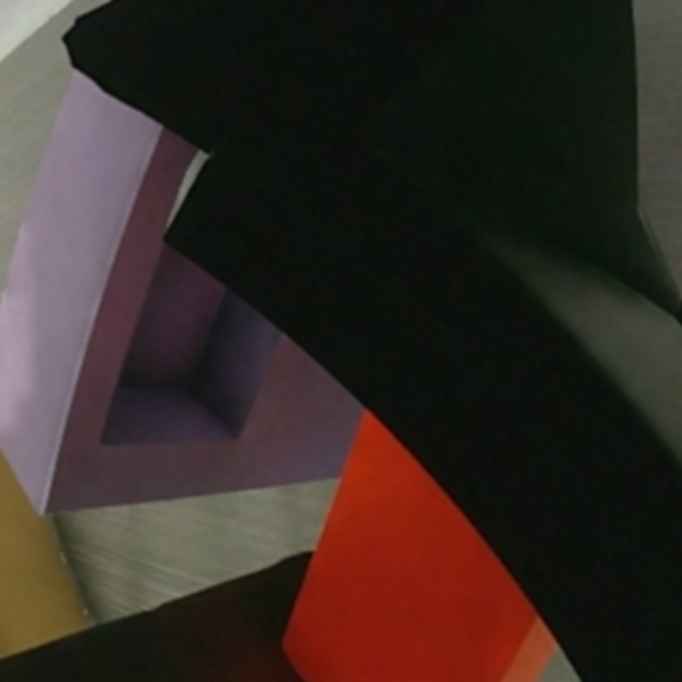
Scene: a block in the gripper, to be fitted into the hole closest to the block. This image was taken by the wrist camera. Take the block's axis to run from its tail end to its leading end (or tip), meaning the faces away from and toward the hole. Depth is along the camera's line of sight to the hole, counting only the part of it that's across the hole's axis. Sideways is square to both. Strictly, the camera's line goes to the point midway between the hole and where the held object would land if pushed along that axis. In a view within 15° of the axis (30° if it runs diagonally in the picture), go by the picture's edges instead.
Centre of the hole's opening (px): [233, 282]
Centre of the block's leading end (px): [395, 476]
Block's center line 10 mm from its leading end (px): [460, 516]
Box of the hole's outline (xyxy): [98, 70, 371, 446]
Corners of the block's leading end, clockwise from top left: [411, 273], [510, 297], [384, 606], [273, 658]
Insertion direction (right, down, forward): [-0.69, -0.51, 0.50]
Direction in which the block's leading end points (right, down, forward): [-0.76, -0.43, 0.49]
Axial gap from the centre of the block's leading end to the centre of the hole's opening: 29.9 mm
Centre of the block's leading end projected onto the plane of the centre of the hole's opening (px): [253, 359]
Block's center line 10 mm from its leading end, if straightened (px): [454, 524]
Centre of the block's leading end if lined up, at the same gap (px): [389, 398]
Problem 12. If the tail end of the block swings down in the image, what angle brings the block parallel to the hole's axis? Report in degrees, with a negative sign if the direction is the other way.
6
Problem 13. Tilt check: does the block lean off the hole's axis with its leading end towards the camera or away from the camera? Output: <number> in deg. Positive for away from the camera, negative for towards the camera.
0
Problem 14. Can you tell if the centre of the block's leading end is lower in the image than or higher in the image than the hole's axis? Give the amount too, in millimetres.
6.7 mm lower
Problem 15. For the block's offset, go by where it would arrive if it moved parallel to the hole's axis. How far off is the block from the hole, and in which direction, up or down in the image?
6.7 mm down
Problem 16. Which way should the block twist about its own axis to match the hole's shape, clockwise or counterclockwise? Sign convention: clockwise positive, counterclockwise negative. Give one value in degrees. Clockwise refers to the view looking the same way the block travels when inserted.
1
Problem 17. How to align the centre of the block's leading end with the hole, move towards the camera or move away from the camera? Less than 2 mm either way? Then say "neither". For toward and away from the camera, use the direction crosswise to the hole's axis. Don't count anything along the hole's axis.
Towards
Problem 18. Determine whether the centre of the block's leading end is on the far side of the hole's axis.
Yes
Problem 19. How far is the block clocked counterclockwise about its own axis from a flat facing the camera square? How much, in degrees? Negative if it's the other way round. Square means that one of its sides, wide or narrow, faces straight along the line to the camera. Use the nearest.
24
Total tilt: 6°
